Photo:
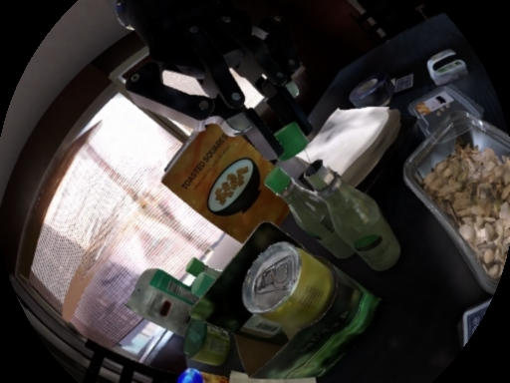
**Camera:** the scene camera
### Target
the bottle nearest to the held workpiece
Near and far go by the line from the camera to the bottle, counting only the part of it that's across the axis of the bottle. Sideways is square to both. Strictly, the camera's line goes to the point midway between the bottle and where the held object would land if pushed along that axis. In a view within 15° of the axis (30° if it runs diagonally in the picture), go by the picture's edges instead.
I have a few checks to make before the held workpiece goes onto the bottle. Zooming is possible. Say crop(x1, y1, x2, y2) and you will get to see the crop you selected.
crop(250, 90, 350, 190)
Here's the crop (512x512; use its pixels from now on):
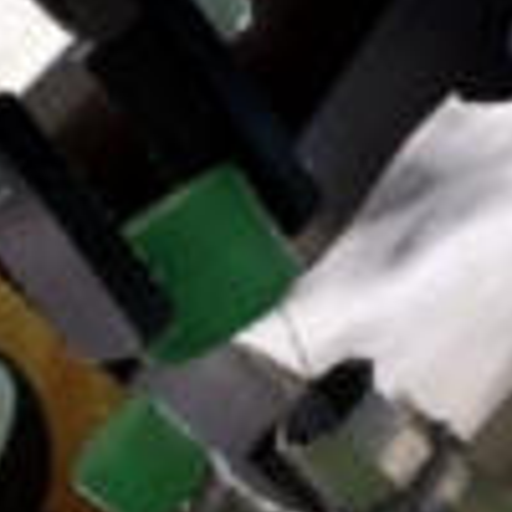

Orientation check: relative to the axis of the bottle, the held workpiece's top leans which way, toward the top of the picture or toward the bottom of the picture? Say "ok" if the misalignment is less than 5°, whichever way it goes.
up

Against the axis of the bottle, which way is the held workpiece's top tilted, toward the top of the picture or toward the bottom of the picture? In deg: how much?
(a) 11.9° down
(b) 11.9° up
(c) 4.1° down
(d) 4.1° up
b

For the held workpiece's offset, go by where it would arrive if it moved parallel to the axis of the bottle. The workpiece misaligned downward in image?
Yes

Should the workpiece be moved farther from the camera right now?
Yes

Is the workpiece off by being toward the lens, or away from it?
Toward the lens, 4 mm.
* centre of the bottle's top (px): [325, 403]
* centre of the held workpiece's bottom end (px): [228, 319]
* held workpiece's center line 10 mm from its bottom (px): [188, 260]
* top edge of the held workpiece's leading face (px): [303, 270]
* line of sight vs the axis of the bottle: 64.9°
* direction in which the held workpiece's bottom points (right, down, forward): [0.59, 0.76, 0.27]
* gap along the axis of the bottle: 21 mm
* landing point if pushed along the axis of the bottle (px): [325, 419]
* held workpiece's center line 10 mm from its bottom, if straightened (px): [177, 270]
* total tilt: 12.8°
